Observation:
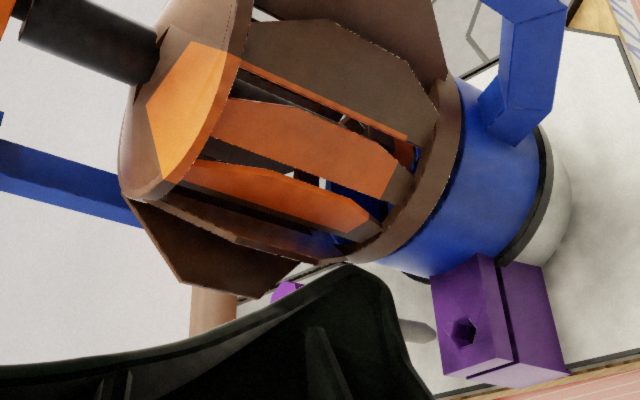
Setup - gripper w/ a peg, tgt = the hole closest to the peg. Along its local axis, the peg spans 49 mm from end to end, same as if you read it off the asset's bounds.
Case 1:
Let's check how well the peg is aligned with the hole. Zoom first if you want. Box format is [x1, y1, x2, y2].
[380, 280, 500, 400]
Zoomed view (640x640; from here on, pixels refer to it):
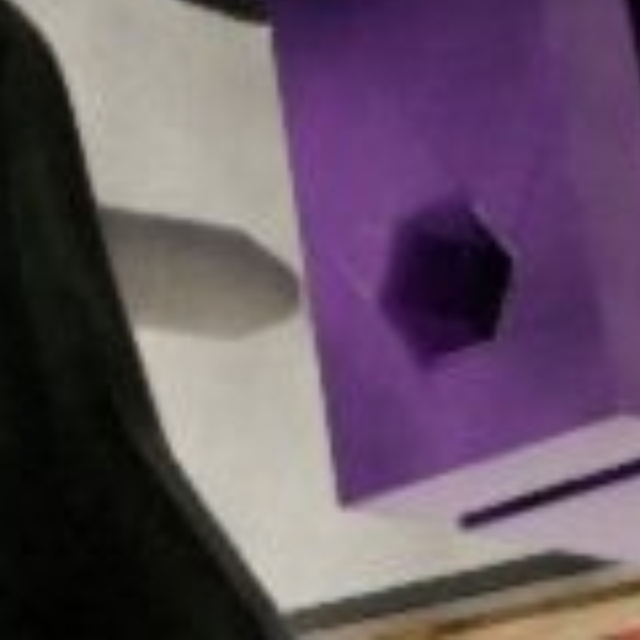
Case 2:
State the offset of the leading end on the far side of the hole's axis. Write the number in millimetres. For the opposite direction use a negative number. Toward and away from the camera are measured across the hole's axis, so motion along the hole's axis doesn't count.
0.5
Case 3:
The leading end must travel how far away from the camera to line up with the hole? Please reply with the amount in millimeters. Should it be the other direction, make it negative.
-0.5
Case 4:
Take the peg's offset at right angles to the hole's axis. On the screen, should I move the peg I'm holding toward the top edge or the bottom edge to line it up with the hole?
top
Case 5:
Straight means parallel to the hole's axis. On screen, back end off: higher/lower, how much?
Lower, 3°
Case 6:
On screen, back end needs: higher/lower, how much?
Higher, 3°
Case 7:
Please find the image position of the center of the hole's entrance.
[443, 280]
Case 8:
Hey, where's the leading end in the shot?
[283, 294]
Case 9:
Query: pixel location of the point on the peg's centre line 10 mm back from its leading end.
[137, 270]
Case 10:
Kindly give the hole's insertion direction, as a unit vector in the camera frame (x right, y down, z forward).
[0.80, 0.28, 0.53]
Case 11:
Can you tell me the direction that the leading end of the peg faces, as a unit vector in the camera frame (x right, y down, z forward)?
[0.83, 0.23, 0.51]
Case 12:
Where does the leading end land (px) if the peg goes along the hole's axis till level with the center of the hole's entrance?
[426, 328]
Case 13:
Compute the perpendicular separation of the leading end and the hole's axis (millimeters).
2.7
